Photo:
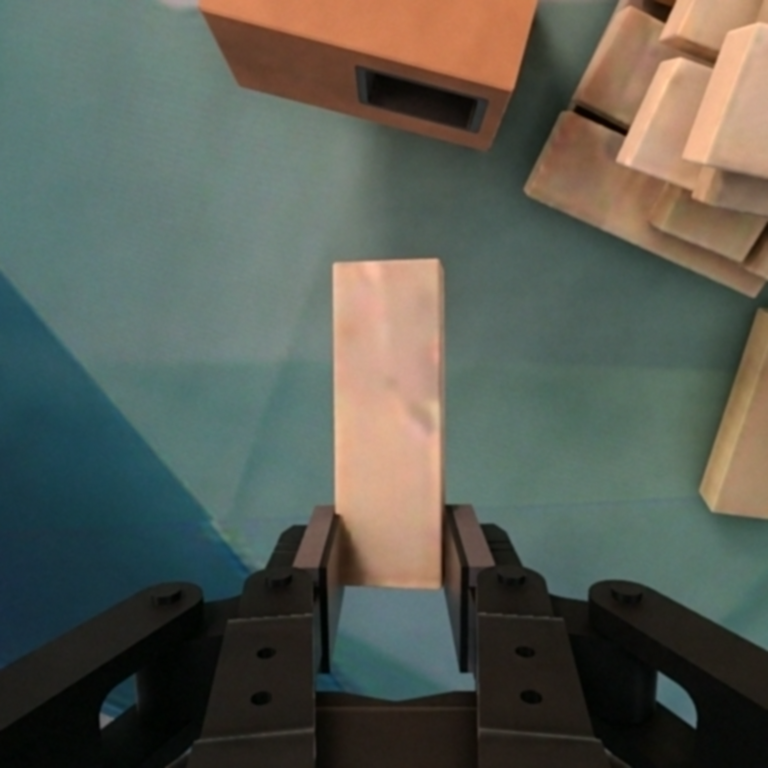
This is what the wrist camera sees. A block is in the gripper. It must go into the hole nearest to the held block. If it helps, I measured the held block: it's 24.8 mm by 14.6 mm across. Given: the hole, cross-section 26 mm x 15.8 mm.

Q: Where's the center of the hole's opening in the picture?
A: (420, 101)

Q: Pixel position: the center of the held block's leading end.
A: (390, 265)

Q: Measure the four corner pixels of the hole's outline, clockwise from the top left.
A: (364, 70), (478, 99), (469, 129), (367, 102)

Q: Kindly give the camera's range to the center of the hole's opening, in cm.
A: 16.2 cm

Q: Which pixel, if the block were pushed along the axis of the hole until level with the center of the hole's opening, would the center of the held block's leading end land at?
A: (431, 111)

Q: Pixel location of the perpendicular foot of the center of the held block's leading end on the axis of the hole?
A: (377, 259)

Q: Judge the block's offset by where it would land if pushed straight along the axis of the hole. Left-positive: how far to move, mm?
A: 3.2 mm

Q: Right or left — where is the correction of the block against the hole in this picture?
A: Left

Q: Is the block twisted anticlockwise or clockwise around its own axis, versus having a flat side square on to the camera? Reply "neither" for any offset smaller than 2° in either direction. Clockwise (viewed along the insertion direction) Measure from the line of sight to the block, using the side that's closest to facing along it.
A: anticlockwise

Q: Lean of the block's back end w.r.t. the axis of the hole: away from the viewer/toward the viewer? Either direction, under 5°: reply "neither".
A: neither

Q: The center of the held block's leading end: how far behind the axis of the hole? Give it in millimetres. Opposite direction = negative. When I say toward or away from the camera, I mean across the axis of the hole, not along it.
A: 3.3

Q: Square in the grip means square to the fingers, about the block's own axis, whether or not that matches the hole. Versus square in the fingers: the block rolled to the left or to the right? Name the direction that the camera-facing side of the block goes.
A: left

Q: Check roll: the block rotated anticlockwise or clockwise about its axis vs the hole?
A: anticlockwise

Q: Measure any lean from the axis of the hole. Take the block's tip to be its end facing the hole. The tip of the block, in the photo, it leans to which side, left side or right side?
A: left

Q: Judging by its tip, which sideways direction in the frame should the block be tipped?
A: Right

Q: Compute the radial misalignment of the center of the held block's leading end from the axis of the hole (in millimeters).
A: 4.6
